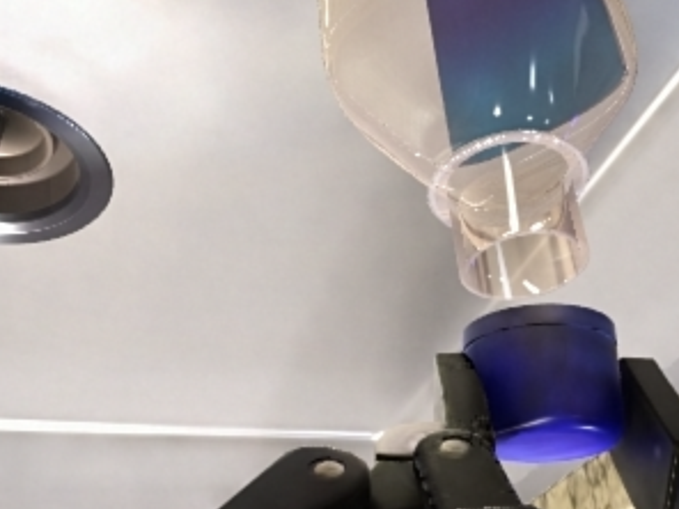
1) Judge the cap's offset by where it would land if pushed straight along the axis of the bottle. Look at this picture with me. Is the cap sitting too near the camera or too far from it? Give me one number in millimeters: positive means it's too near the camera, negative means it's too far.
-12.9 mm
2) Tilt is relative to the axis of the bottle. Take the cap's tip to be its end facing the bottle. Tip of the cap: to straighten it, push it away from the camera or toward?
Away
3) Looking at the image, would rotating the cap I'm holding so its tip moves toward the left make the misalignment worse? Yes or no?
No
